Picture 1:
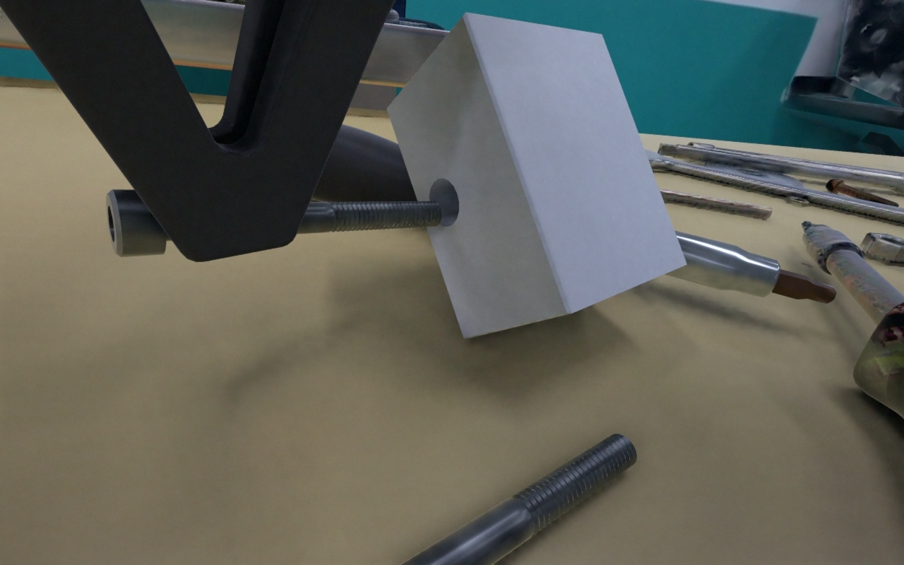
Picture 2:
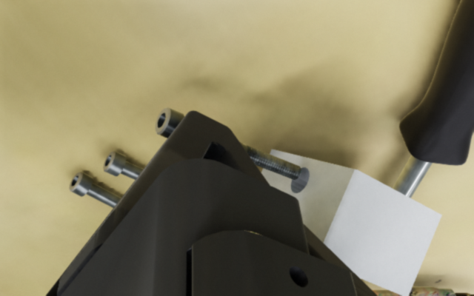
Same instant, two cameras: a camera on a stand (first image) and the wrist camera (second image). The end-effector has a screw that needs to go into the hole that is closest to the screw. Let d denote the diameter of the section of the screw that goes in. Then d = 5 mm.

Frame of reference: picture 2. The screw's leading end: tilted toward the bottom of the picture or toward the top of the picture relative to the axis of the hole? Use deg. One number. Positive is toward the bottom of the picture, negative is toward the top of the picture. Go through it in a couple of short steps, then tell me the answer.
Leading end at [297, 173]
50 mm back along its center line: [166, 122]
If it were straight, that would be at [167, 108]
The difference has a component of 12.5 px toward the bottom of the picture
At about 3.46 px/mm, that's 12.5 / 3.46 = 3.6 mm
Its back end leans asin(3.6 / 50) = 4° that way, so its leading end points toward the top of the picture
=> -4
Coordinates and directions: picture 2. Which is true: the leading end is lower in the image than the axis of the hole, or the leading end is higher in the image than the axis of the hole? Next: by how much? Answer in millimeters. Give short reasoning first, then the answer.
Leading end at [297, 173], hole at [299, 180]
Gap along the axis ≈ 1.3 mm
Pushed straight in, it lands at [299, 174]
Its miss has a component of 5.1 px toward the top of the picture
Scale that way ≈ 3.0 px/mm
Offset = 5.1 / 3.0 = 1.7 mm
=> 1.7 mm higher
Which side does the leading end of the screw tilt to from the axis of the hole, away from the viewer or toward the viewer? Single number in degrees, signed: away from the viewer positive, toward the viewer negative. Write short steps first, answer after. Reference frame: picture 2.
If it were straight, the screw would be seen about 58° from end-on
It's seen about 52° from end-on
Its back end leans 58 - 52 = 6° toward the viewer, so its leading end points away from the viewer
=> 6
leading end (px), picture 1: [435, 213]
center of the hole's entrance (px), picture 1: [443, 202]
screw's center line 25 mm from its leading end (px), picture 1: [315, 217]
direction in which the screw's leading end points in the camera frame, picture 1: [0.75, -0.12, 0.65]
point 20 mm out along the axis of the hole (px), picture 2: [251, 156]
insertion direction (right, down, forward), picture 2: [0.81, 0.40, 0.43]
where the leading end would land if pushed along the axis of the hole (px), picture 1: [440, 212]
